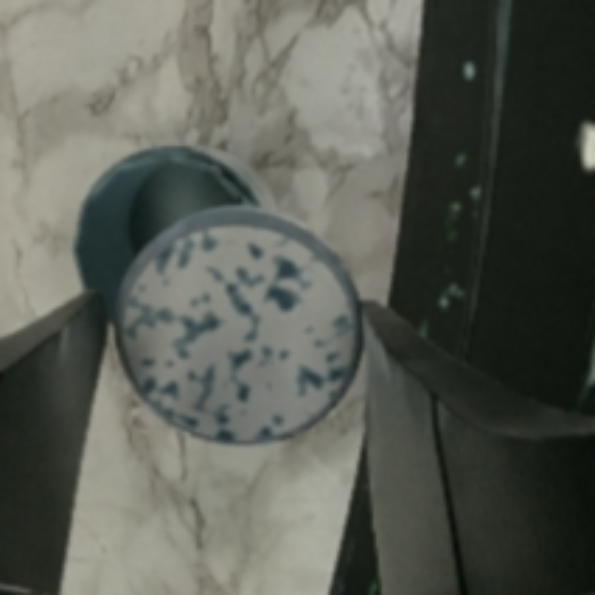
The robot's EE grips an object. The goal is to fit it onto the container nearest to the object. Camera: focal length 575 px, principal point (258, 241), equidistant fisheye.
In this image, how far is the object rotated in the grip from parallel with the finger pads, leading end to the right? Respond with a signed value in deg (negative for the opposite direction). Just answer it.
0

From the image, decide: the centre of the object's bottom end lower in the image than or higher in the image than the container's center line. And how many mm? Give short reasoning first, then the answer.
Leading end at (239, 326), container at (163, 253)
Gap along the axis ≈ 15.0 mm
Pushed straight on, it lands at (245, 311)
Its miss has a component of 55.7 px toward the bottom of the picture
Scale that way ≈ 3.33 px/mm
Offset = 55.7 / 3.33 = 16.7 mm
Answer: lower, 16.7 mm
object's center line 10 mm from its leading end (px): (237, 339)
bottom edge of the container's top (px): (166, 347)
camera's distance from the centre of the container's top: 17.0 cm
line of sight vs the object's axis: 19°
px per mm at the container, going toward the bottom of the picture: 3.4
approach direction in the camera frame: [0.09, -0.15, 0.98]
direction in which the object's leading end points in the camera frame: [0.03, -0.19, 0.98]
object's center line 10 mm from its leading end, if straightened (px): (235, 337)
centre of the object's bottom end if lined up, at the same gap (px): (149, 263)
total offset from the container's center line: 29.6 mm
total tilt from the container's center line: 4°
